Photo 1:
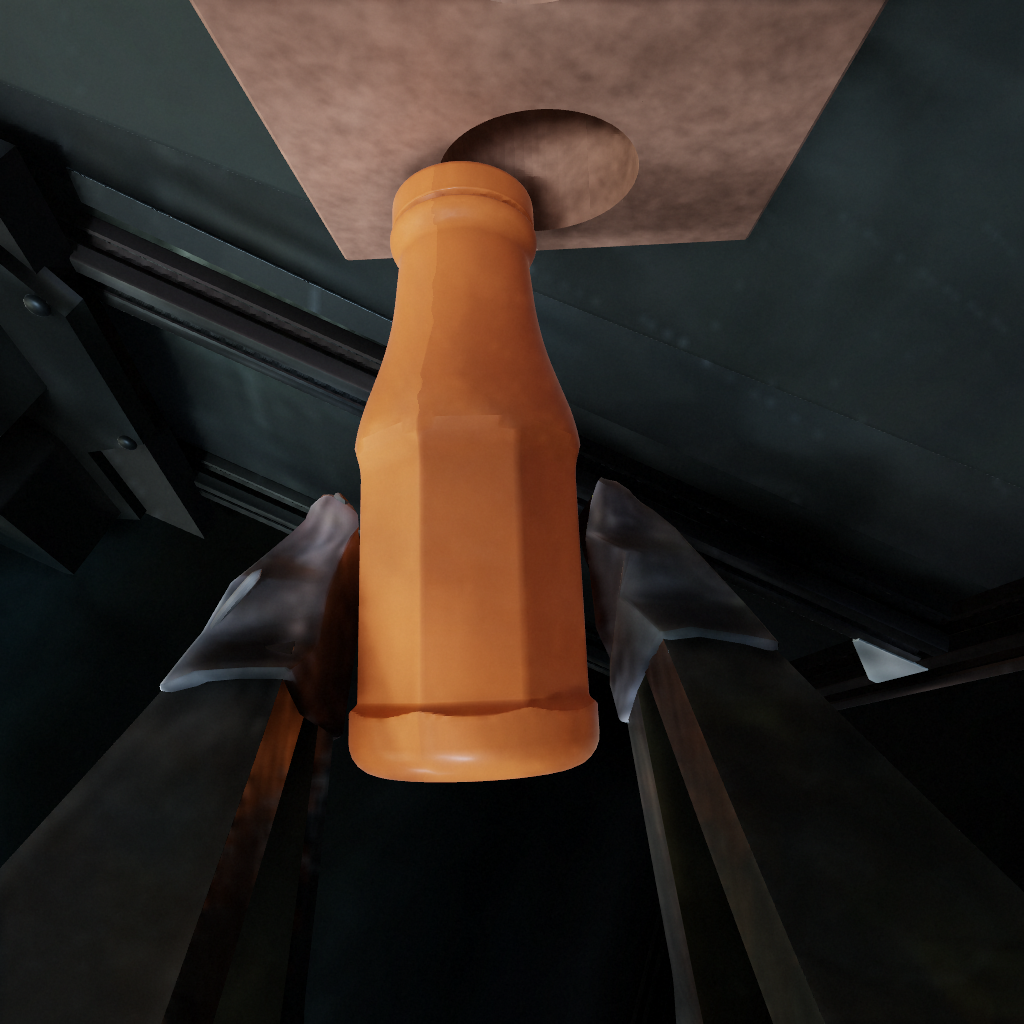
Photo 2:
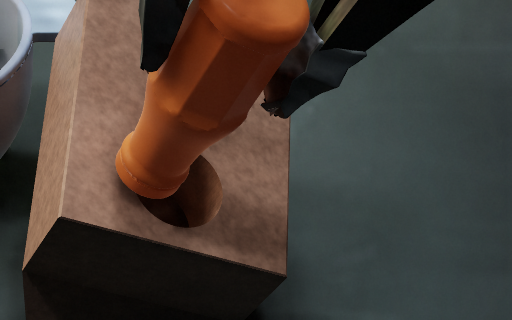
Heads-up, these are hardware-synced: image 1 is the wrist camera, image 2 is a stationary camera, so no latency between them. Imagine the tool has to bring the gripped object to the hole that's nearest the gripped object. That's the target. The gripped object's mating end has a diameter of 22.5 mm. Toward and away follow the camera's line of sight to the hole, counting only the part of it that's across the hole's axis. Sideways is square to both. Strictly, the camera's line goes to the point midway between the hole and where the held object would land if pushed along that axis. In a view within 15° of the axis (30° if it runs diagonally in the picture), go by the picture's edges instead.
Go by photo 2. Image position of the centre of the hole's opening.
x=178, y=184

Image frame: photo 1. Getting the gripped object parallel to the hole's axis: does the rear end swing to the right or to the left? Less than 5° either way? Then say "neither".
neither

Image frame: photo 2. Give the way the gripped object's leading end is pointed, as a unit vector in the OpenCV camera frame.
[-0.43, 0.60, 0.68]

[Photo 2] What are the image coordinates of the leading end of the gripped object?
x=147, y=171

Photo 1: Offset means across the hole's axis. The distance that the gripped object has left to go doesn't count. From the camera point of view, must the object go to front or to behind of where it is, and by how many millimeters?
To front, 1 mm

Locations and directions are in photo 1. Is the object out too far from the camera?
Yes

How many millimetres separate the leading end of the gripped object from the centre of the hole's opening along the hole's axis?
3 mm

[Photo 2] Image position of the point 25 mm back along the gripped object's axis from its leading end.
x=181, y=118

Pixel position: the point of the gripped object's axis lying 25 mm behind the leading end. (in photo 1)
x=466, y=368

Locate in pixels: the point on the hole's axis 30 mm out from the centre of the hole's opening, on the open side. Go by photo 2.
x=219, y=131

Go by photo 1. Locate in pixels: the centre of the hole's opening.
x=537, y=179

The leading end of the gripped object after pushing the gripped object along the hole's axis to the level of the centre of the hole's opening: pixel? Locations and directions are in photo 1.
x=462, y=187

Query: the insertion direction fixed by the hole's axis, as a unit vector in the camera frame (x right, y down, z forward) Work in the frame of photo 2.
[-0.42, 0.50, 0.76]

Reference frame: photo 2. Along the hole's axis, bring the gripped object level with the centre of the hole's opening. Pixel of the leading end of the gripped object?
x=142, y=177

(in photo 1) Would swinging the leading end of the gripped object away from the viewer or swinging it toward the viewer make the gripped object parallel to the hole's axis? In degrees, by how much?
7° toward

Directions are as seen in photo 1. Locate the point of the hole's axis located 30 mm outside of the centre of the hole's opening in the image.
x=545, y=383

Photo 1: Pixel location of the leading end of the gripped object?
x=463, y=209
